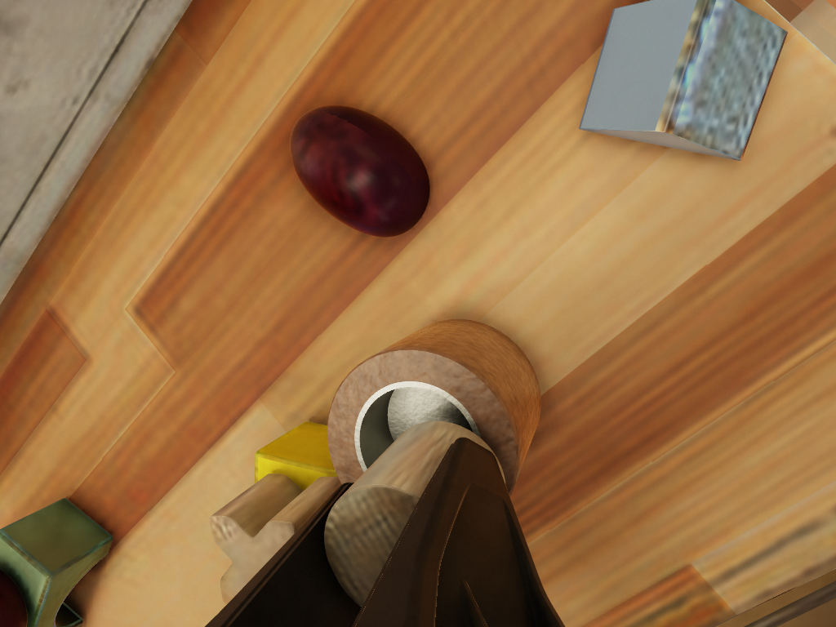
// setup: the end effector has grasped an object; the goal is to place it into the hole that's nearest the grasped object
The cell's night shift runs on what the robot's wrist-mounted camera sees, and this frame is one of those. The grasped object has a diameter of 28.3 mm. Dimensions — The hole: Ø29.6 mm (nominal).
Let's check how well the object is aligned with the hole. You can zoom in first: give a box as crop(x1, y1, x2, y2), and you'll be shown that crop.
crop(260, 277, 610, 627)
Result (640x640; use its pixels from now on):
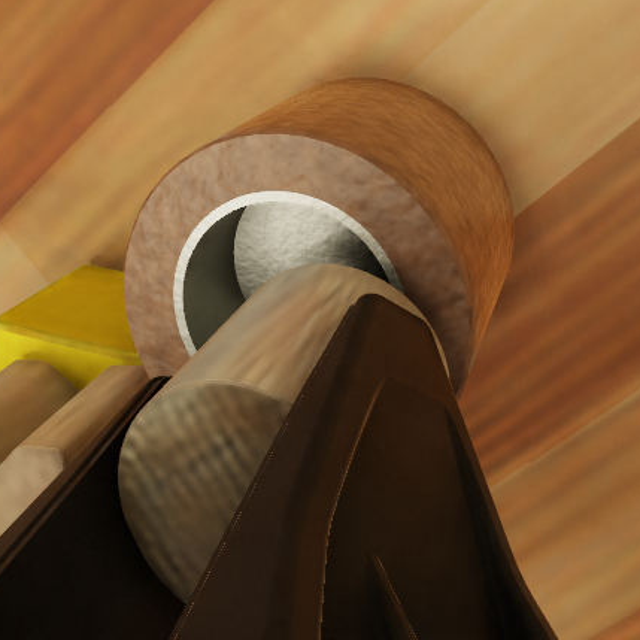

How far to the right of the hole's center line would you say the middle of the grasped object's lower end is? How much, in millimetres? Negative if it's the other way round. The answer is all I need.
+8

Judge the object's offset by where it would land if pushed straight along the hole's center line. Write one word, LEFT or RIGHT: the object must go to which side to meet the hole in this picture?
LEFT

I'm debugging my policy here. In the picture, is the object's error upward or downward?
Downward

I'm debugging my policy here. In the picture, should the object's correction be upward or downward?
Upward

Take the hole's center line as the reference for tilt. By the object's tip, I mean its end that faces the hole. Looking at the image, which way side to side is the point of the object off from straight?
Right

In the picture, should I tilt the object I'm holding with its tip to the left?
Yes

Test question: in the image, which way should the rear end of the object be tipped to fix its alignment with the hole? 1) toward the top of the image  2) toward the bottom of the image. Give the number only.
1

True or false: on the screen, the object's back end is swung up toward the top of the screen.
False
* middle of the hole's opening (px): (286, 312)
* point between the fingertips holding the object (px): (275, 353)
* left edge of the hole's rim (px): (182, 297)
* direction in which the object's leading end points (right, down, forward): [0.36, -0.20, 0.91]
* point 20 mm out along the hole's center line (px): (226, 380)
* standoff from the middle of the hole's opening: 3 mm
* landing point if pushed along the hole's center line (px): (346, 357)
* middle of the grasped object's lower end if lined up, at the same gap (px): (277, 321)
